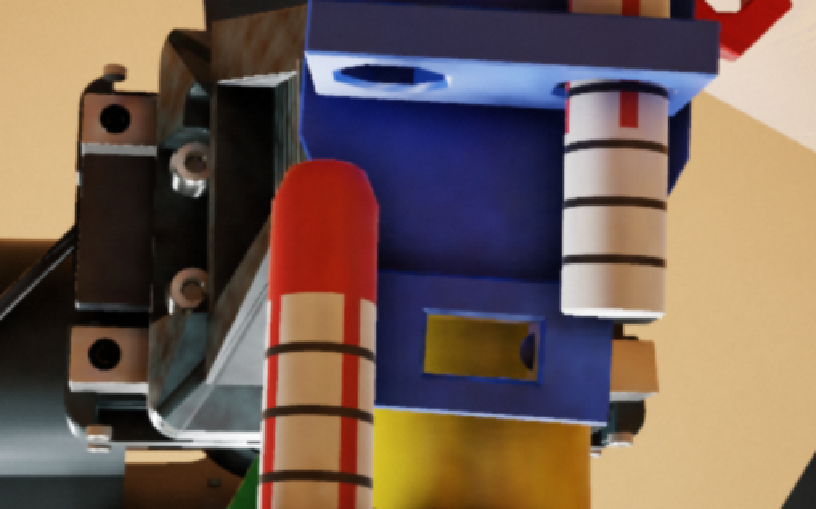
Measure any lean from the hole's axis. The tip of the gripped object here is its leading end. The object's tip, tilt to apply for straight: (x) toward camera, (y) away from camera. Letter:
x
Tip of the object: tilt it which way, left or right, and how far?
2° to the right
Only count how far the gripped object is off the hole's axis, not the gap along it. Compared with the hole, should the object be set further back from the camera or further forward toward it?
Further back
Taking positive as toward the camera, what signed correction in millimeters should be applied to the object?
-6.2 mm
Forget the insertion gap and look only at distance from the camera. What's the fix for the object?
Move it away from the camera.
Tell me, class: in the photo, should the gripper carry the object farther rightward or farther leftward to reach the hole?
It should carry it farther rightward.
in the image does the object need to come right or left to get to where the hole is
right
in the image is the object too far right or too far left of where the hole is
too far left
